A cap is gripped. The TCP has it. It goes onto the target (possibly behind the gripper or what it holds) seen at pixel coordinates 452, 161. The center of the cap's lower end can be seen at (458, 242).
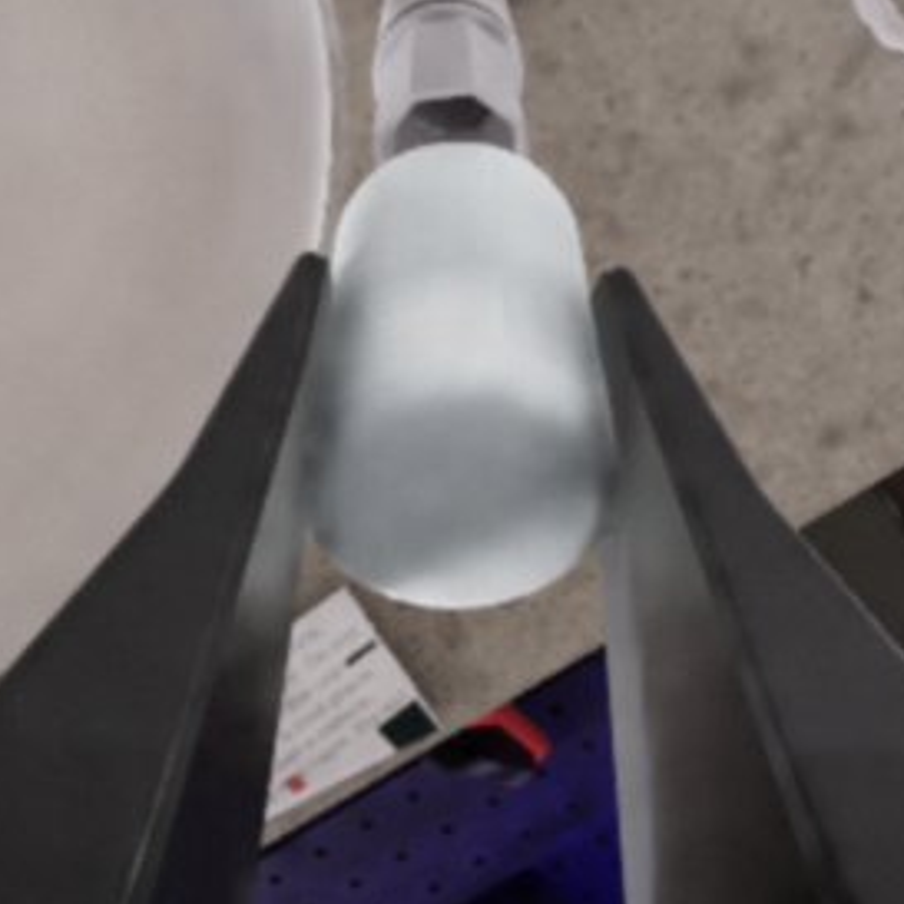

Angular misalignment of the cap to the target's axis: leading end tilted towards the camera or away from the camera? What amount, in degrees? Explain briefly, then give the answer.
If it were straight, the cap would be seen about 24° from end-on
It's seen about 31° from end-on
Its back end leans 31 - 24 = 7° away from the camera, so its leading end points towards the camera
Answer: Towards, 7 degrees
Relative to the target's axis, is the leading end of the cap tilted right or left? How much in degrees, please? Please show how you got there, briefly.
Leading end at (458, 242)
30 mm back along its center line: (460, 390)
If it were straight, that would be at (464, 360)
The difference has a component of 5.6 px left
At about 9.77 px/mm, that's 5.6 / 9.77 = 0.6 mm
Its back end leans asin(0.6 / 30) = 1° that way, so its leading end points right
Answer: Right, 1 degree
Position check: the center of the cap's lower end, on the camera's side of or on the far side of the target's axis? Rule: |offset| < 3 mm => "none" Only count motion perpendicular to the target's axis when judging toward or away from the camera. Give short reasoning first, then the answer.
Leading end at (458, 242), target at (452, 161)
Gap along the axis ≈ 32.2 mm
Pushed straight on, it lands at (453, 155)
Its miss has a component of 5.5 px towards the camera
Scale that way ≈ 6.25 px/mm
Offset = 5.5 / 6.25 = 0.9 mm
Answer: none
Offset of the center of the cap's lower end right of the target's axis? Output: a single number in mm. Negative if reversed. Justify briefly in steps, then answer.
Leading end at (458, 242), target at (452, 161)
Gap along the axis ≈ 32.2 mm
Pushed straight on, it lands at (453, 155)
Its miss has a component of 1.4 px right
Scale that way ≈ 6.67 px/mm
Offset = 1.4 / 6.67 = 0.2 mm
Answer: 0.2
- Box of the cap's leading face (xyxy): [340, 137, 574, 338]
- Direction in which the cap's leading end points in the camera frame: [-0.08, -0.46, 0.89]
